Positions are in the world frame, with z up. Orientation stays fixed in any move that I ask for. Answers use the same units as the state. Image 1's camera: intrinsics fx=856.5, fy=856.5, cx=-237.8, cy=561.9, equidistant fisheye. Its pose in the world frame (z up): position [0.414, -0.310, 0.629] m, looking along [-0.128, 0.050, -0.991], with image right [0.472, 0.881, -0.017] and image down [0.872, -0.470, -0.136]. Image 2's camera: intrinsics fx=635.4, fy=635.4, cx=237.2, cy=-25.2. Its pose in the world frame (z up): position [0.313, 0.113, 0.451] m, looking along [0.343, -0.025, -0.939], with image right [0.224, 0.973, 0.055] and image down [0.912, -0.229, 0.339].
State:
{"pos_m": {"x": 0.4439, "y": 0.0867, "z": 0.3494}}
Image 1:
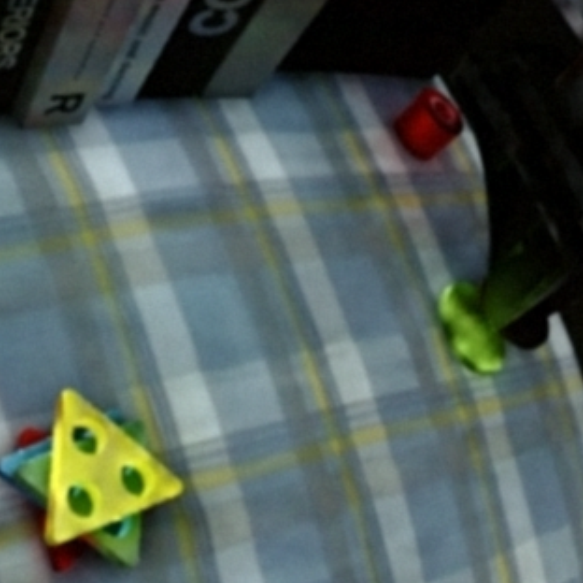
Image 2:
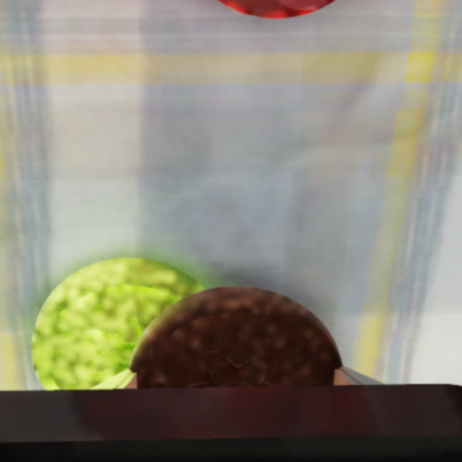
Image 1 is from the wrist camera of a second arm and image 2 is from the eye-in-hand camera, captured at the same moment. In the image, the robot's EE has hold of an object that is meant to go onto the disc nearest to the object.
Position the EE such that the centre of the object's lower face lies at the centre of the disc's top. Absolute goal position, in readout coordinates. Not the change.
{"x": 0.4390, "y": 0.0618, "z": 0.3426}
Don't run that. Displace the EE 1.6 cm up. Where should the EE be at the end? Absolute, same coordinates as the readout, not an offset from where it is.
{"x": 0.4439, "y": 0.0867, "z": 0.3654}
